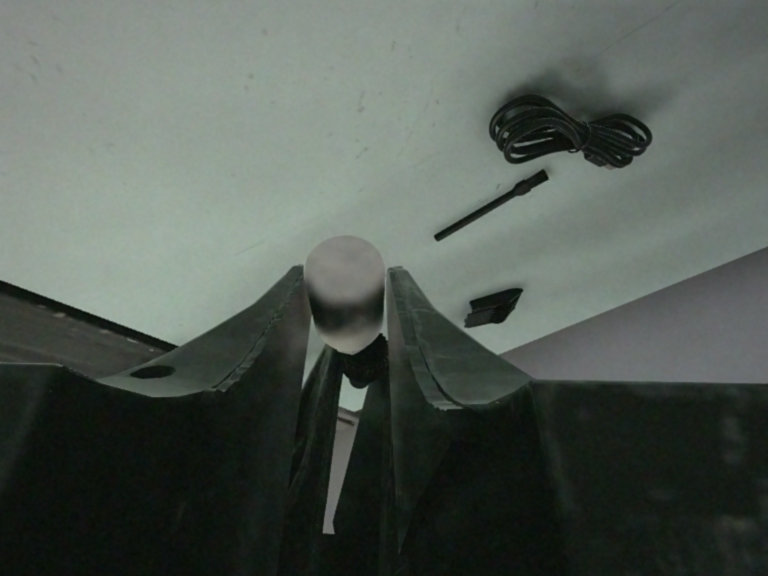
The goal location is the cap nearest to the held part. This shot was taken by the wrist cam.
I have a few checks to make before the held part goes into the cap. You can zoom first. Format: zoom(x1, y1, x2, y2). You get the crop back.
zoom(290, 230, 450, 390)
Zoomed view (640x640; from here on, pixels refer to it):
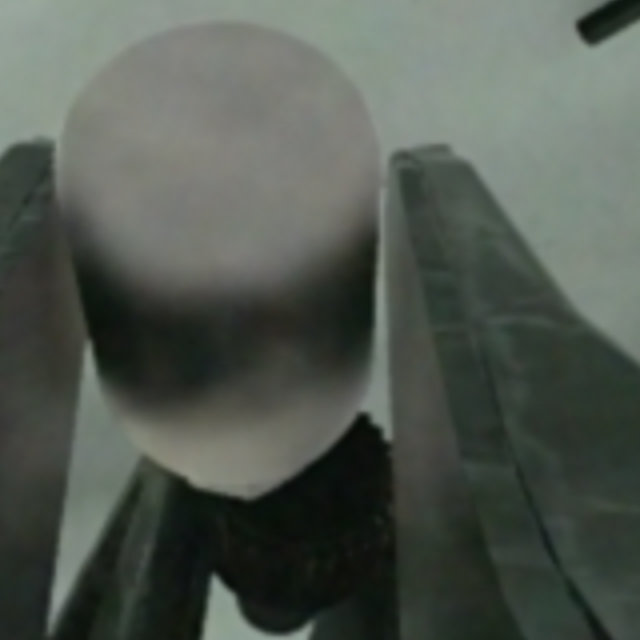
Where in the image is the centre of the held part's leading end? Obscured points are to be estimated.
(241, 428)
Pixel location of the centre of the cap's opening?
(302, 467)
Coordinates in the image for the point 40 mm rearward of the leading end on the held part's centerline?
(218, 154)
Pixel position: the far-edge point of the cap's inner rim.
(313, 395)
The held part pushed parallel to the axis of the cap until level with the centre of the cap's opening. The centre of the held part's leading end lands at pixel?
(238, 452)
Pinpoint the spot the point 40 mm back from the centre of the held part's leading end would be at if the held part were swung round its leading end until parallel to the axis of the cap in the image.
(288, 99)
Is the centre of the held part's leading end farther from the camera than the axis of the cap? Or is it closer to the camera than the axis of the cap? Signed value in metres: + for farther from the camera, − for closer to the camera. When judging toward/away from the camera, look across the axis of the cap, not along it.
0.0004
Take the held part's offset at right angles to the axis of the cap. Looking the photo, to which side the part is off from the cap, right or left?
Left
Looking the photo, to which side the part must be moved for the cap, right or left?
Right
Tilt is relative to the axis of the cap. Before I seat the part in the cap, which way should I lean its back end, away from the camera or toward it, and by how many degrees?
Away from the camera, by 7 degrees.
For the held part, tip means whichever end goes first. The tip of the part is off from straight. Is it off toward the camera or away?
away
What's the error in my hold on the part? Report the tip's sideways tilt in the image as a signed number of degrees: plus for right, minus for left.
5°
